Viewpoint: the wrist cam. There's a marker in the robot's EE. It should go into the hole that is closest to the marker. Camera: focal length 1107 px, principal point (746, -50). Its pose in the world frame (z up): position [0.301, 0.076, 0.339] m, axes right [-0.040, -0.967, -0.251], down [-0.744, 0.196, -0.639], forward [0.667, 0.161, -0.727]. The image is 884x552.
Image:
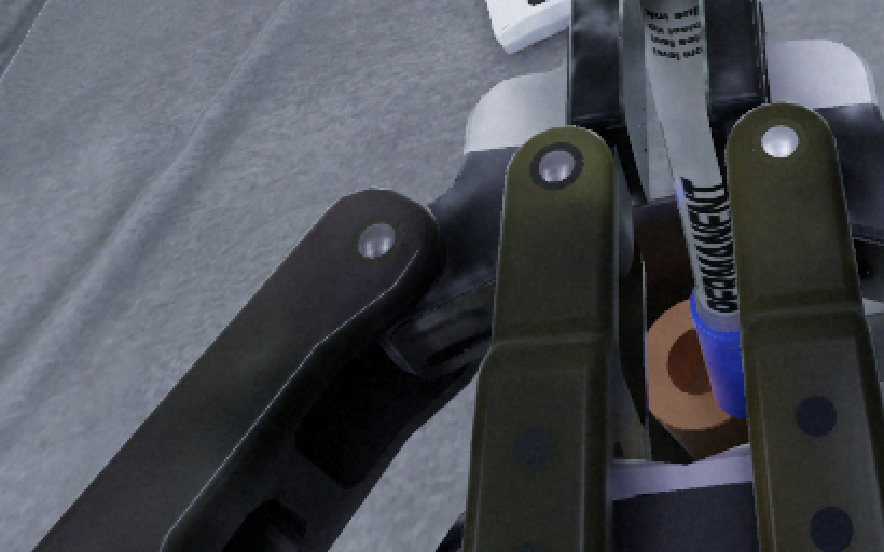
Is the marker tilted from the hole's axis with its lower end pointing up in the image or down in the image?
Down
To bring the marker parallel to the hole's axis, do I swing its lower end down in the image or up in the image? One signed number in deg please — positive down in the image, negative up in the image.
-2
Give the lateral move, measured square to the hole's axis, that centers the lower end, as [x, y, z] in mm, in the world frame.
[9.6, 12.2, 0.0]
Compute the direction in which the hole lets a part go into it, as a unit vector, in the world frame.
[0.00, 0.00, -1.00]
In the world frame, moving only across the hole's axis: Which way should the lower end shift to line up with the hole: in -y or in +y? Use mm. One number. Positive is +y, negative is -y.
12.2
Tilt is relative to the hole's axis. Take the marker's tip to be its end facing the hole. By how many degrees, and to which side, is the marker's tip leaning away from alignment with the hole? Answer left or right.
11 degrees, left
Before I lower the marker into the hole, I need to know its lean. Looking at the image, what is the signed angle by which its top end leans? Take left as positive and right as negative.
-11°
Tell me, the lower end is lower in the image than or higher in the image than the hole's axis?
Lower
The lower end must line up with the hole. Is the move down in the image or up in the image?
Up
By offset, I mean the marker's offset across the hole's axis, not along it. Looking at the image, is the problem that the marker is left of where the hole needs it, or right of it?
It's right of it.
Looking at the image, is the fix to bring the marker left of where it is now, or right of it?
The fix is to bring it left.
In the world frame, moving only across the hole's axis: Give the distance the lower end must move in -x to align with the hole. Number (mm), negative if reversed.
-9.6
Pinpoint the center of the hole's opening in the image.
(699, 360)
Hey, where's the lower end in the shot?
(744, 387)
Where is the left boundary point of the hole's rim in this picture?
(667, 363)
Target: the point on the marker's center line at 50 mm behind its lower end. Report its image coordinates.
(728, 294)
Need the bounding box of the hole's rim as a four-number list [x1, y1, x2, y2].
[667, 326, 732, 394]
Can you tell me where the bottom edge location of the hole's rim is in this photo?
(698, 394)
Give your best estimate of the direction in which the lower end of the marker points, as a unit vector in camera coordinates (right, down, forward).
[0.07, 0.68, 0.73]
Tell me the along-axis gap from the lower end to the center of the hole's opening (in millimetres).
3.2 mm
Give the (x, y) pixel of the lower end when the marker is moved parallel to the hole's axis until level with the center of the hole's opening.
(747, 391)
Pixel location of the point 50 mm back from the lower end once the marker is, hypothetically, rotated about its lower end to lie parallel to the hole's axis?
(685, 304)
